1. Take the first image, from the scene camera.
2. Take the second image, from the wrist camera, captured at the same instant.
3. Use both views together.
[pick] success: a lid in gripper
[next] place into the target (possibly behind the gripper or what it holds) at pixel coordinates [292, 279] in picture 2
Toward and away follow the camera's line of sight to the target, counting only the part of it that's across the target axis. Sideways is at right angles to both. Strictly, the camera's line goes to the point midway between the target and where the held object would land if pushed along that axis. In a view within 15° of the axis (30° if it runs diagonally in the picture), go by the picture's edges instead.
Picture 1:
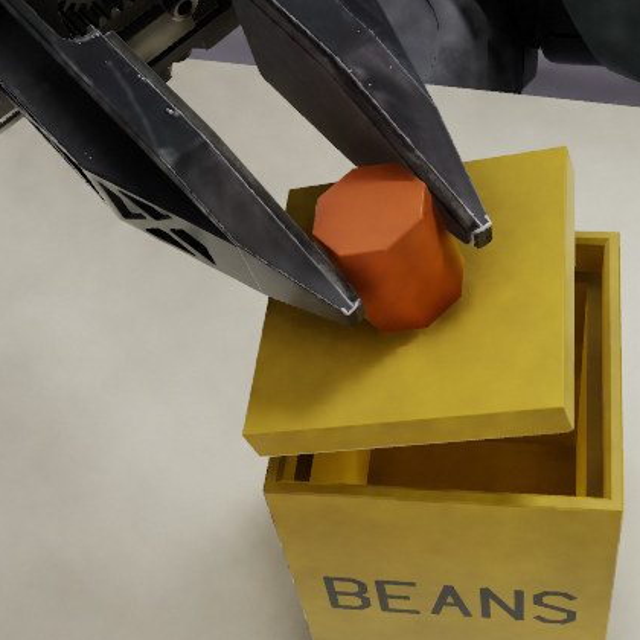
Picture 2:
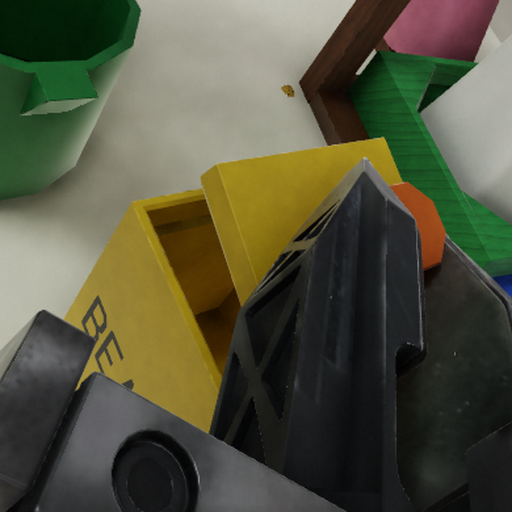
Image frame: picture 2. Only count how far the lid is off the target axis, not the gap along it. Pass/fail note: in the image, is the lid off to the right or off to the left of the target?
Off to the right

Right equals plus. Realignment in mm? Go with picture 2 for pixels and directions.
-3.5 mm

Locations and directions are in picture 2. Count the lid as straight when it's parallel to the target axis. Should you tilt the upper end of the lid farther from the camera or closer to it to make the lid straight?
farther

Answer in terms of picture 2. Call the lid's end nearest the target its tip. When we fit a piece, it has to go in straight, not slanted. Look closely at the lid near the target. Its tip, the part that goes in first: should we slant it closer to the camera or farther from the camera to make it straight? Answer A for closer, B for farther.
A

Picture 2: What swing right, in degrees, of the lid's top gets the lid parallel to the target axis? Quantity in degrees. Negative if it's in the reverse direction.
-13.6

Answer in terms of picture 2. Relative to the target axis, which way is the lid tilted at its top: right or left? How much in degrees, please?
right, 13.6 degrees
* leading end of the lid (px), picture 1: (426, 315)
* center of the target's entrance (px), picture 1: (452, 352)
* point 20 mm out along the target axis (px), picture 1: (446, 272)
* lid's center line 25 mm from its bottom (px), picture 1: (370, 211)
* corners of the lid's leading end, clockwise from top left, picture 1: (308, 219), (576, 179), (575, 436), (265, 461)
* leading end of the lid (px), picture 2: (326, 267)
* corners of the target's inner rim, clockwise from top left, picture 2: (144, 207), (322, 171), (425, 345), (249, 435)
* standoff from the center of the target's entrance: 10.3 mm
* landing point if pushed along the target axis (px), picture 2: (302, 293)
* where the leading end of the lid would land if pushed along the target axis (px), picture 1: (430, 355)

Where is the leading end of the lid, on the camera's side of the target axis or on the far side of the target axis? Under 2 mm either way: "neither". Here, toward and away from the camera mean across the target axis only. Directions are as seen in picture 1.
neither
